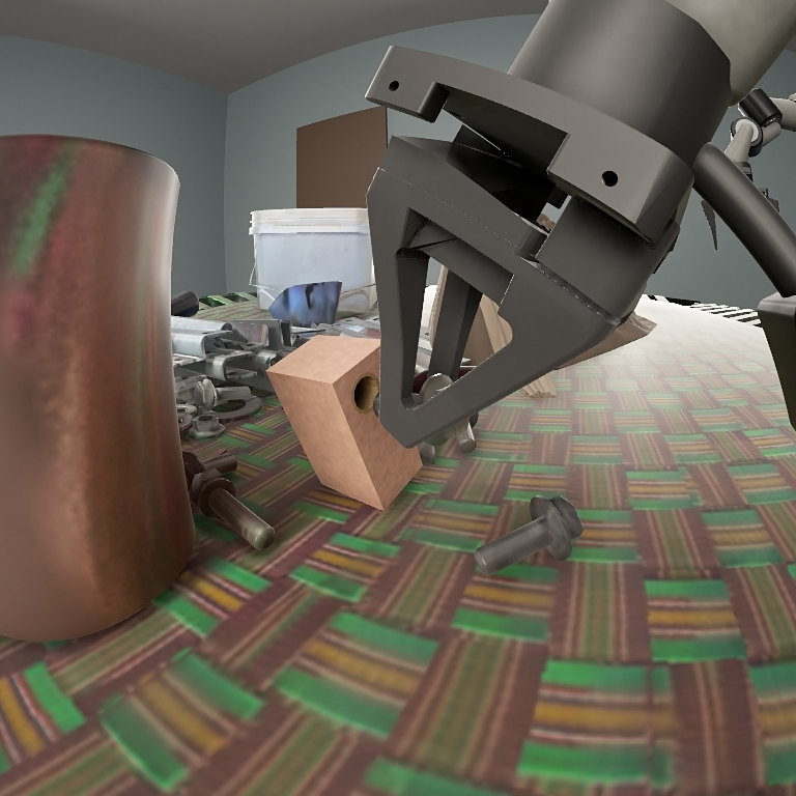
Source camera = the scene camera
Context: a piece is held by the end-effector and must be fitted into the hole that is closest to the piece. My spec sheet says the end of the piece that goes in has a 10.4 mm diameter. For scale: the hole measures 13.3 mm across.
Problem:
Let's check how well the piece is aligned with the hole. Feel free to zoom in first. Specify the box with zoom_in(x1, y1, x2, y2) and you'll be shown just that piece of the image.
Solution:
zoom_in(320, 330, 430, 440)
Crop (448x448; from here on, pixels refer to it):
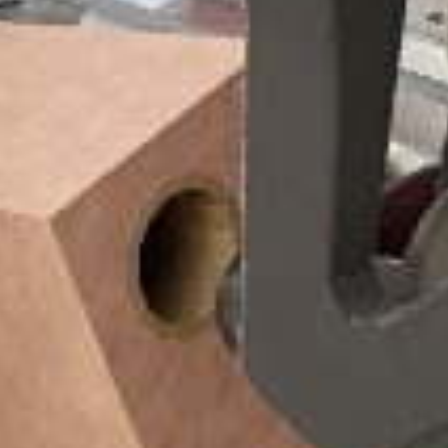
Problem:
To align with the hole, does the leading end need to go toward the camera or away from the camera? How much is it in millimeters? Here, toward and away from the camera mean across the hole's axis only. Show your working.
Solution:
Leading end at (242, 302), hole at (188, 257)
Gap along the axis ≈ 1.5 mm
Pushed straight in, it lands at (230, 299)
Its miss has a component of 49.2 px away from the camera
Scale that way ≈ 7.02 px/mm
Offset = 49.2 / 7.02 = 7.0 mm
So: Toward, 7.0 mm
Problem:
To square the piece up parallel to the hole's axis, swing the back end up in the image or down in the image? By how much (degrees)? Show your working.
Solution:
Leading end at (242, 302)
10 mm back along its center line: (324, 310)
If it were straight, that would be at (324, 320)
The difference has a component of 9.7 px up in the image
At about 10.9 px/mm, that's 9.7 / 10.9 = 0.9 mm
Its back end leans asin(0.9 / 10) = 5° that way, so its leading end points down in the image
So: Down, 5 deg
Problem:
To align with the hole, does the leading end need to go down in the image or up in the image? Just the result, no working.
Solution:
Up
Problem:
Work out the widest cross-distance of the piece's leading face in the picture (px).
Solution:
107 px
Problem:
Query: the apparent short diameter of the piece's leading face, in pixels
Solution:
71 px
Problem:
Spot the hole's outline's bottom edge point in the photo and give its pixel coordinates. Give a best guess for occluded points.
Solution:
(173, 327)
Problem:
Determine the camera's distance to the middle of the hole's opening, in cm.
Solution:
14.7 cm
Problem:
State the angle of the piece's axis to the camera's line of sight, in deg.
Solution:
49 deg
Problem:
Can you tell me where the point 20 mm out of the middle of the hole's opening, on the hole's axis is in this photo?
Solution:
(361, 292)
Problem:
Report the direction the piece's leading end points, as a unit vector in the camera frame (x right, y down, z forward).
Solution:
[-0.78, -0.06, 0.63]
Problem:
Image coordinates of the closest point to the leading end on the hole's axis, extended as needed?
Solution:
(200, 260)
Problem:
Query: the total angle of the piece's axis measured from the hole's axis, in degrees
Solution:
5 deg
